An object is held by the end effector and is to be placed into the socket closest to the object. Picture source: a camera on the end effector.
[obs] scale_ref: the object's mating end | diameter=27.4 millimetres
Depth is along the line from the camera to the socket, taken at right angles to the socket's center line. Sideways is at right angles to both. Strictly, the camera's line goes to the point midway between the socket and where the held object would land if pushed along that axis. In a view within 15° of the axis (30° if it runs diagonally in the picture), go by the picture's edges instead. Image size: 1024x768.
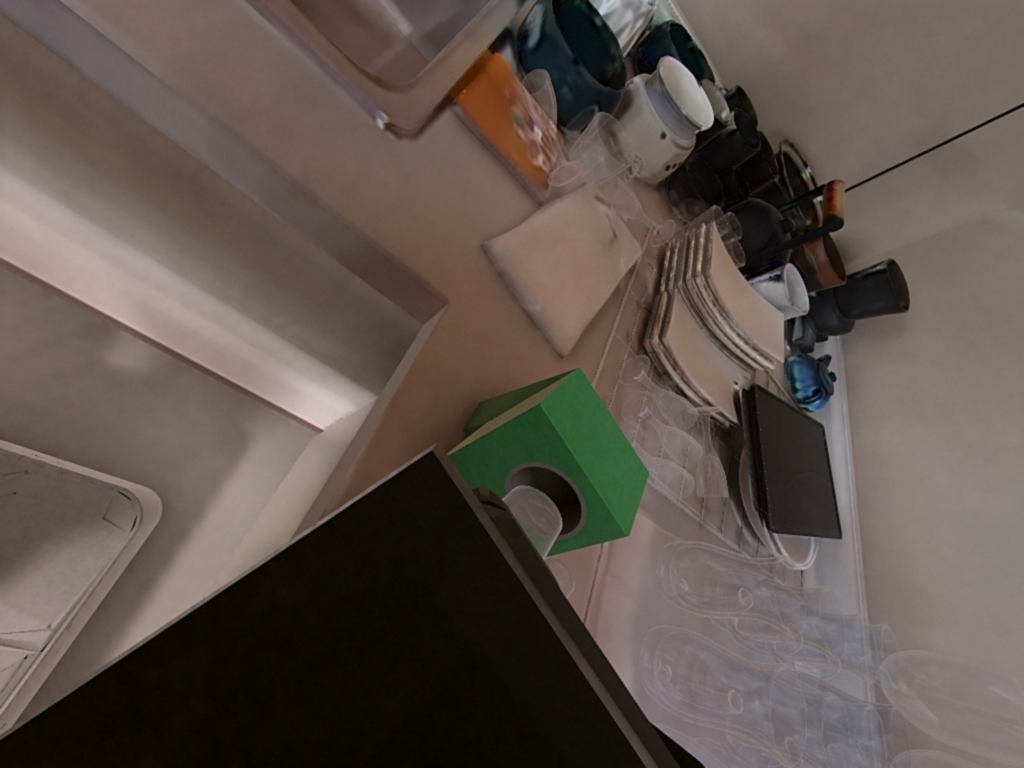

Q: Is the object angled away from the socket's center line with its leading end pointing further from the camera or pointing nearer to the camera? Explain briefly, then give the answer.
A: If it were straight, the object would be seen about 45° from end-on
It's seen about 54° from end-on
Its back end leans 54 - 45 = 9° further from the camera, so its leading end points nearer to the camera
=> nearer
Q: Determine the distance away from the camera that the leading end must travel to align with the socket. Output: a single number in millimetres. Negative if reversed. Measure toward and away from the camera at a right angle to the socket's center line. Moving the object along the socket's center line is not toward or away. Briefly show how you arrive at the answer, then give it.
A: Leading end at (536, 509), socket at (543, 501)
Gap along the axis ≈ 2.2 mm
Pushed straight in, it lands at (538, 506)
Its miss has a component of 6.9 px further from the camera
Scale that way ≈ 1.83 px/mm
Offset = 6.9 / 1.83 = 3.8 mm
=> -3.8
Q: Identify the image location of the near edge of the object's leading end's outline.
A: (547, 493)
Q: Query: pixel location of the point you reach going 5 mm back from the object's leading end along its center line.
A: (529, 518)
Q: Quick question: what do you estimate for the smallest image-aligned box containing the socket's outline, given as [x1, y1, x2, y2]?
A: [508, 466, 581, 535]
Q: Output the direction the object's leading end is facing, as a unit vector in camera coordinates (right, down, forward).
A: [0.56, -0.40, 0.72]
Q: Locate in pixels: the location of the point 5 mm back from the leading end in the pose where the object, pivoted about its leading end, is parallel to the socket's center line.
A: (530, 517)
